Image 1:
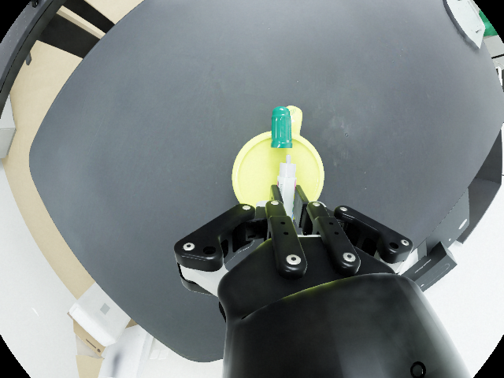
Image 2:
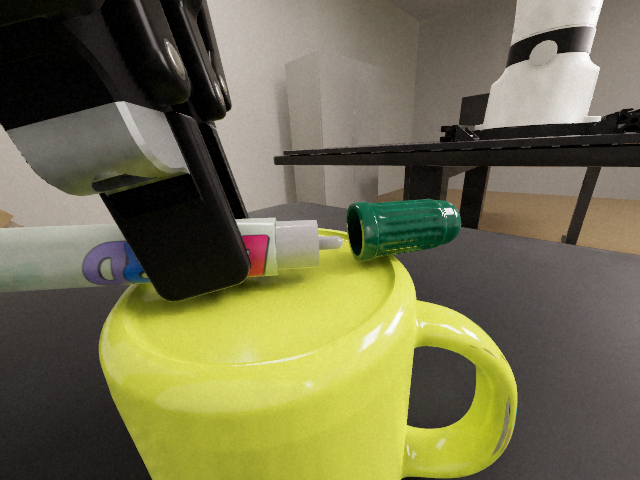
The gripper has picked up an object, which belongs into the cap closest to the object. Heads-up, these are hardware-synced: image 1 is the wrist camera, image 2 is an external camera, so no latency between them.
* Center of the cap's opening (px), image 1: [281, 147]
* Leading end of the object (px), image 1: [288, 154]
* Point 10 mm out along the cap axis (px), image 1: [281, 159]
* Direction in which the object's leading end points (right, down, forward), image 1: [0.05, -0.99, -0.16]
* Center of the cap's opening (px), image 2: [354, 232]
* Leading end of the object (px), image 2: [342, 242]
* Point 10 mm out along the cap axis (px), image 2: [323, 235]
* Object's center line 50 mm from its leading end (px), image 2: [159, 251]
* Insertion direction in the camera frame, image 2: [0.98, -0.11, 0.14]
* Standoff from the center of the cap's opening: 5.4 mm
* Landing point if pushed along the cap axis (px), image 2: [360, 240]
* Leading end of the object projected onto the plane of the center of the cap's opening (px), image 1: [288, 147]
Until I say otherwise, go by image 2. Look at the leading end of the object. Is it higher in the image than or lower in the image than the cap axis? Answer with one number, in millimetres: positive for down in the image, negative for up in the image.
2.6
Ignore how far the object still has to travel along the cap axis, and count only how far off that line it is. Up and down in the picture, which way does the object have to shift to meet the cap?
Up
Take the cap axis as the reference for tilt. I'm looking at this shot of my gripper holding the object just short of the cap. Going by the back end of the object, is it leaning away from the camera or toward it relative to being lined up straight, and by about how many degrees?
Away from the camera, 2.3°
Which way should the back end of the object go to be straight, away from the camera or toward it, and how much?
Toward the camera, 2.3 degrees.
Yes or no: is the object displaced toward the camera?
Yes
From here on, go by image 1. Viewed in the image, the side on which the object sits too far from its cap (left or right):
Right
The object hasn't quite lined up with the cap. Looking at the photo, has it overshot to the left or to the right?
It has overshot to the right.
